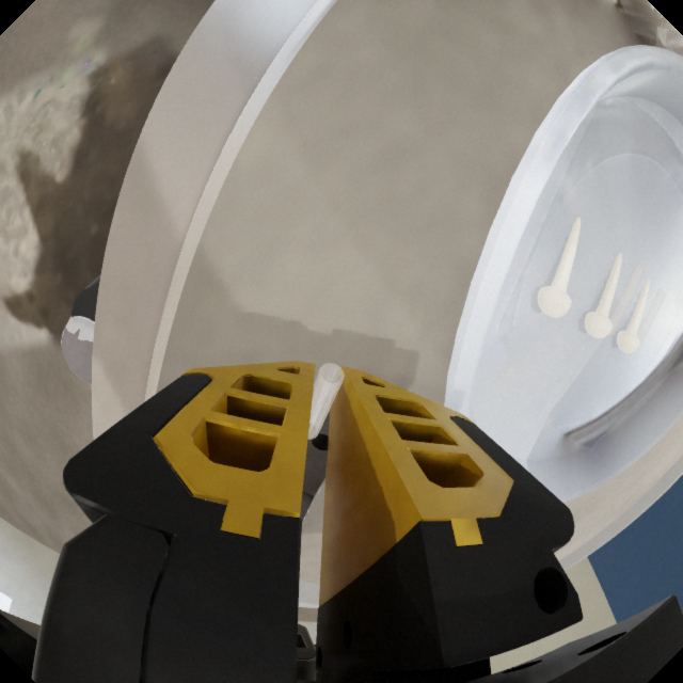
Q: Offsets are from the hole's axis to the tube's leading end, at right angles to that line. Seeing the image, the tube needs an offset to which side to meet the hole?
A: The right
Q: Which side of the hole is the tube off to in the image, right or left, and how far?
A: Left, 6 mm
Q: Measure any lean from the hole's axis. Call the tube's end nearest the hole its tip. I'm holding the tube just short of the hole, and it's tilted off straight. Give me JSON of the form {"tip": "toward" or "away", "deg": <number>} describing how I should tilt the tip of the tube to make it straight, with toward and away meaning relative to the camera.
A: {"tip": "toward", "deg": 23}
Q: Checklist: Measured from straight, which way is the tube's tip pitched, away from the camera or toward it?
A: The tip is pitched 23° away from the camera.
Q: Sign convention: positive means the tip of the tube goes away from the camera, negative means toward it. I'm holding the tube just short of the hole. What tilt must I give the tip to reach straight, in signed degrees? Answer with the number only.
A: -23
